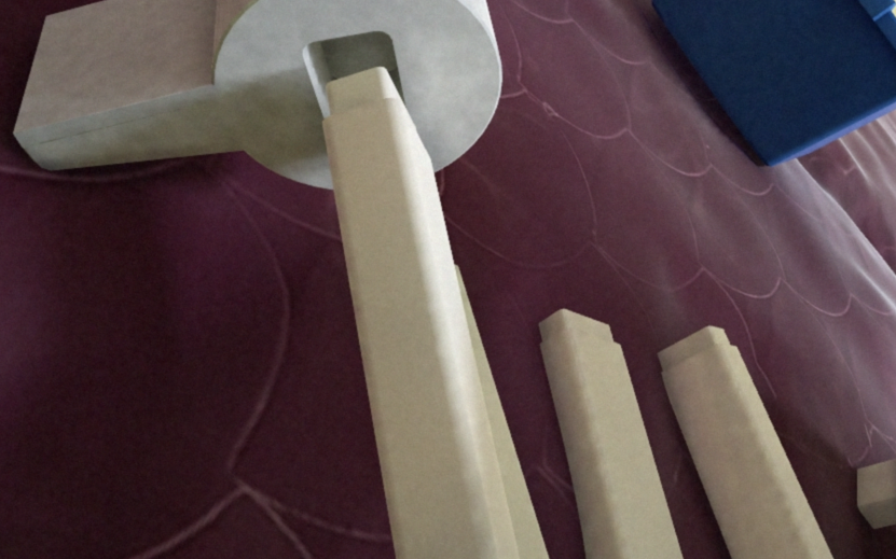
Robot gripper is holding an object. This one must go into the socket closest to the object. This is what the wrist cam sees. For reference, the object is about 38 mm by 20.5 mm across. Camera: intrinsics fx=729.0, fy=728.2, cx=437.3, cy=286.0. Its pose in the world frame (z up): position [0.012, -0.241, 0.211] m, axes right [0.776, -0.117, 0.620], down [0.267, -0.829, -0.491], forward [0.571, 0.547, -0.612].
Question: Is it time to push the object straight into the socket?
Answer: No. Tilt the object's tail end 5° left and 13° towards the camera, pivoting on its leading end. Twist it 9° clockwise, as seen from its tail end. Shift the object 3.2 mm left. Then push it straight in.
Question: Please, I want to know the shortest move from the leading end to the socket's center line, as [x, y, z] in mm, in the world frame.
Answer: [-2.4, 0.0, -2.0]
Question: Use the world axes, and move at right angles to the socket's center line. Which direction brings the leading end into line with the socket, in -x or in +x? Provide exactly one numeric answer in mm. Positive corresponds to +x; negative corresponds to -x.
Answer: -2.4
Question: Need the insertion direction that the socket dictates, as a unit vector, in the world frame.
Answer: [0.00, 1.00, 0.00]
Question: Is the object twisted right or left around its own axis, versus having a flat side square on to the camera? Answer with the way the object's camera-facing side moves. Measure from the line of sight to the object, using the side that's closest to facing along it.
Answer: Left
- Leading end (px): x=373, y=108
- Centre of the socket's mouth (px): x=360, y=97
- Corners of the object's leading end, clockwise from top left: x=322, y=83, x=383, y=64, x=417, y=130, x=364, y=146
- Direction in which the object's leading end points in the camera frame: [-0.20, -0.92, 0.33]
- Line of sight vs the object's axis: 56°
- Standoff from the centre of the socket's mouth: 5.0 mm
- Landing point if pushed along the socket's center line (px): x=372, y=96
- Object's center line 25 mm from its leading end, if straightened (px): x=380, y=177
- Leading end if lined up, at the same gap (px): x=361, y=110
